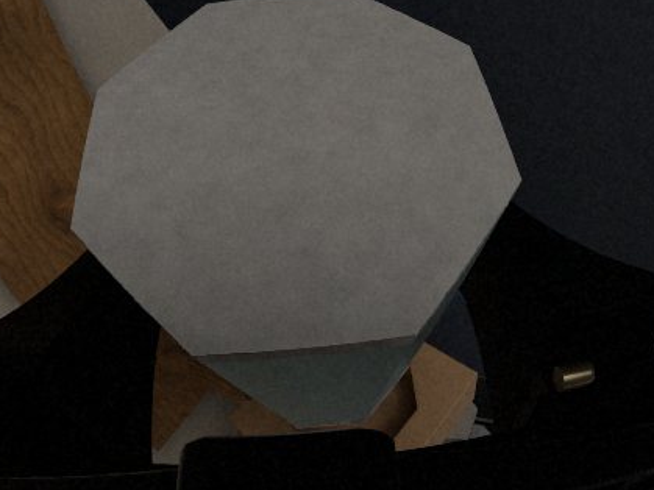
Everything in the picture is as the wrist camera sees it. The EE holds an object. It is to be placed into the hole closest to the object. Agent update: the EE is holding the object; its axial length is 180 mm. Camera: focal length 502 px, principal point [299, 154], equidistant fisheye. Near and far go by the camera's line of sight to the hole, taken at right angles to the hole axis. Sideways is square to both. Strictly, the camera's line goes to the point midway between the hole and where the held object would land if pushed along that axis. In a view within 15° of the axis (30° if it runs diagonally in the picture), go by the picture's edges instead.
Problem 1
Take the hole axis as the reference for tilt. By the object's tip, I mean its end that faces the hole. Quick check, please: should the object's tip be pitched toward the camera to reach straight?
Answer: Yes
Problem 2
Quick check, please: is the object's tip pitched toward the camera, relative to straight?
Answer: No
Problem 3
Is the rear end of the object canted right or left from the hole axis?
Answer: Right
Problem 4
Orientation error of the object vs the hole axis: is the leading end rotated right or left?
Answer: Left
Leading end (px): [324, 348]
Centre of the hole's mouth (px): [350, 395]
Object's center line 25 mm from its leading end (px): [322, 337]
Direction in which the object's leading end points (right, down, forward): [0.08, 0.56, 0.82]
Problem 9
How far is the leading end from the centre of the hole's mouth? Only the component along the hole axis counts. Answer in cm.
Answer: Can't tell exactly from this far: about 6.20 to 9.60 cm. A closer look would help.
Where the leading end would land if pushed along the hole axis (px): [351, 395]
